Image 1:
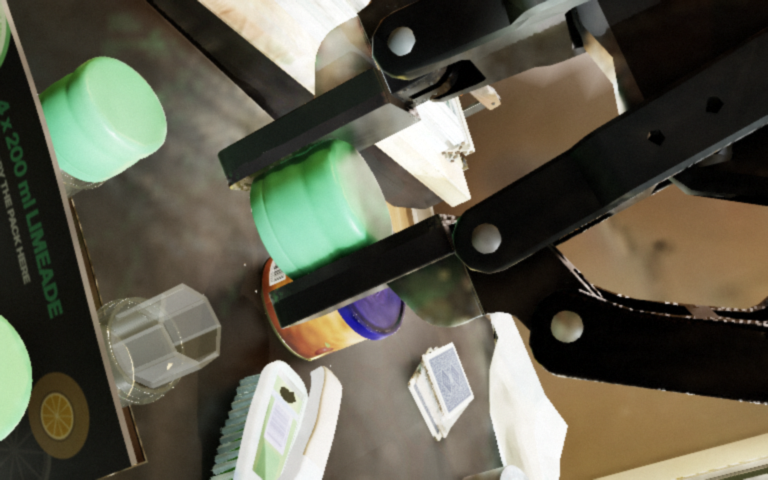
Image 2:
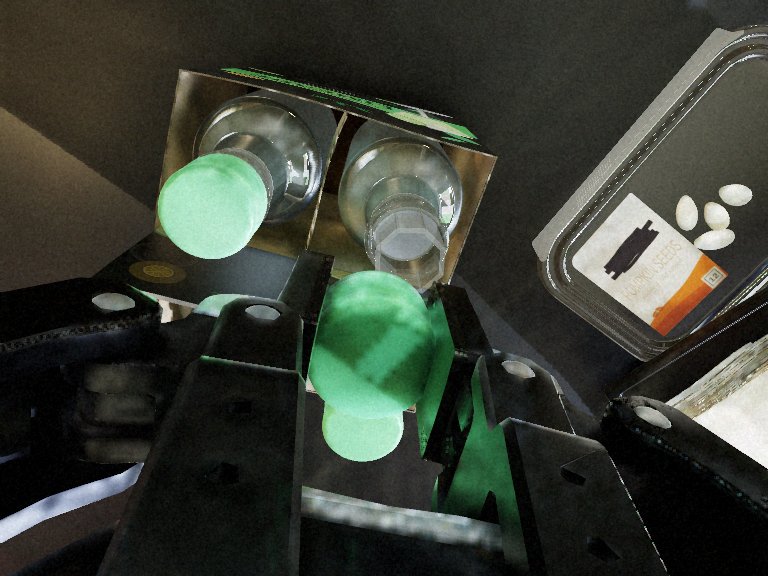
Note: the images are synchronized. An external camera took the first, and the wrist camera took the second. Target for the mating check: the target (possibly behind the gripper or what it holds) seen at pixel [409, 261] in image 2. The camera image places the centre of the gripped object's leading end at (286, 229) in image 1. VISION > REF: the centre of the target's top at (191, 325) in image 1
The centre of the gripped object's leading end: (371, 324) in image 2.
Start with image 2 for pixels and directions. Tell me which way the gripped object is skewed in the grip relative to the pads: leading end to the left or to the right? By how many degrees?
Left, 1 degree
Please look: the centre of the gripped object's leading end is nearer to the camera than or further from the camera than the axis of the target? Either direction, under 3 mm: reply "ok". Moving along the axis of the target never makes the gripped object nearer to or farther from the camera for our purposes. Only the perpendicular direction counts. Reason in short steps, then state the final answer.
Image 2: leading end at (371, 324), target at (409, 261)
Image 1: leading end at (286, 229), target at (191, 325)
Let g be the gap along the axis, d the offset away from image 2's camera, and s the offset to the right in image 2
s ≈ -10.3 mm
In image 2 it looks 12.4 mm out along the axis: 0.36 g + 0.93 d + 0.09 s = 12.4
In image 1 it looks 24.7 mm out along the axis: 0.78 g - 0.62 d + 0.11 s = 24.7
Solving: g = 34.0 mm, d = 1.2 mm
=> ok
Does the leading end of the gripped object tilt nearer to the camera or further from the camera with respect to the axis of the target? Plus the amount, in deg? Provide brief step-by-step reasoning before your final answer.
If it were straight, the gripped object would be seen about 27° from end-on
It's seen about 23° from end-on
Its tail end leans 27 - 23 = 4° nearer to the camera, so its leading end points further from the camera
=> Further, 4 degrees
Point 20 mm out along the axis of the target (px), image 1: (259, 294)
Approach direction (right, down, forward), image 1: [-0.85, 0.38, 0.37]
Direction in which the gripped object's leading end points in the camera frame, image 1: [-0.87, 0.38, 0.30]
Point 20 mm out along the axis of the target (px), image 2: (414, 290)
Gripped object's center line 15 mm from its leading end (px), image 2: (371, 355)
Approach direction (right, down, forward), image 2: [-0.01, -0.40, 0.92]
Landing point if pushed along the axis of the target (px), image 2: (372, 268)
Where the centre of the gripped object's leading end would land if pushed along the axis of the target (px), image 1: (165, 288)
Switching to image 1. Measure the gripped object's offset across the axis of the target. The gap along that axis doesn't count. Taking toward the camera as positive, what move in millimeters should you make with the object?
-2.5 mm
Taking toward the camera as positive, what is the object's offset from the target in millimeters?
2.5 mm
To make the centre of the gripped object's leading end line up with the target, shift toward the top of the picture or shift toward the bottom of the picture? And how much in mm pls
Down, 10.1 mm
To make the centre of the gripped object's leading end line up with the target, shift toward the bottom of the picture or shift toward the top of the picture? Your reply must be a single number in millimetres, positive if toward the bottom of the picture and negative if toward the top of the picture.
10.1
